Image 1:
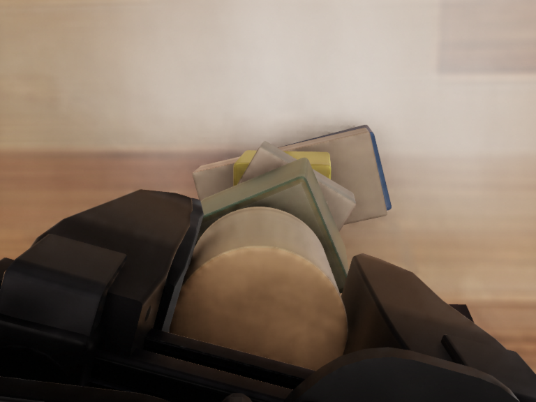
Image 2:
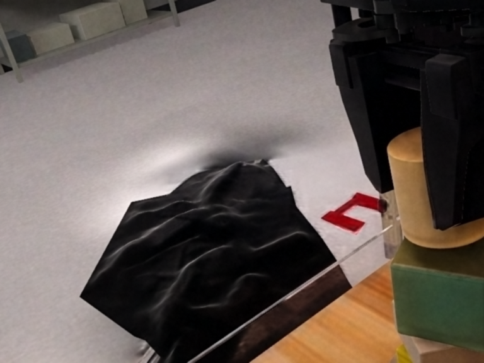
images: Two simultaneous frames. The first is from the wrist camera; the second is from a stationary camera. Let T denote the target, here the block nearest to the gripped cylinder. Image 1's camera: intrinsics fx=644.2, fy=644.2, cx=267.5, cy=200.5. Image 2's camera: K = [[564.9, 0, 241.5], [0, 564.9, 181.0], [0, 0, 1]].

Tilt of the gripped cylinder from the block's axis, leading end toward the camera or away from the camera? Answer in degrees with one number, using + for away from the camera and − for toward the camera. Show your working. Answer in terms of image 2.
If it were straight, the gripped cylinder would be seen about 56° from end-on
It's seen about 59° from end-on
Its tail end leans 59 - 56 = 3° away from the camera, so its leading end points toward the camera
=> -3
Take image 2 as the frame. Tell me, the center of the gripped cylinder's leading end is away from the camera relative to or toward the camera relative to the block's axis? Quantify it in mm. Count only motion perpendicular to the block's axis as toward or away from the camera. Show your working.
Image 2: leading end at [446, 225], block at [446, 247]
Image 1: leading end at [258, 273], block at [263, 259]
Let g be the gap along the axis, d the offset away from image 2's camera, and s the offset to the right in image 2
s ≈ 0.4 mm
In image 2 it looks 7.1 mm out along the axis: 0.81 g + 0.59 d = 7.1
In image 1 it looks -0.1 mm across the axis (right is positive): 0.81 d - 0.59 s = -0.1
Solving: g = 8.6 mm, d = 0.2 mm
=> away, 0.2 mm
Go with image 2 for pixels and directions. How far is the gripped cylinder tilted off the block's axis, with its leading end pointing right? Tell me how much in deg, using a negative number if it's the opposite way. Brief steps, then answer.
Leading end at [446, 225]
10 mm back along its center line: [442, 198]
If it were straight, that would be at [444, 199]
The difference has a component of 2.7 px left
At about 3.34 px/mm, that's 2.7 / 3.34 = 0.8 mm
Its tail end leans asin(0.8 / 10) = 5° that way, so its leading end points right
=> 5
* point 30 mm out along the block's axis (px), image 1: [248, 311]
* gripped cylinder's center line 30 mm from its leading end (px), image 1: [258, 332]
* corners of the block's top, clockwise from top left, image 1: [174, 228], [304, 174], [353, 290], [225, 338]
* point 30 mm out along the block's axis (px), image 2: [442, 167]
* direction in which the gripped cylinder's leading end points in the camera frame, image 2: [0.27, 0.88, 0.38]
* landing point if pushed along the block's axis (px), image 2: [447, 247]
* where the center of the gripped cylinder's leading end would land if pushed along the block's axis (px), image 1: [262, 261]
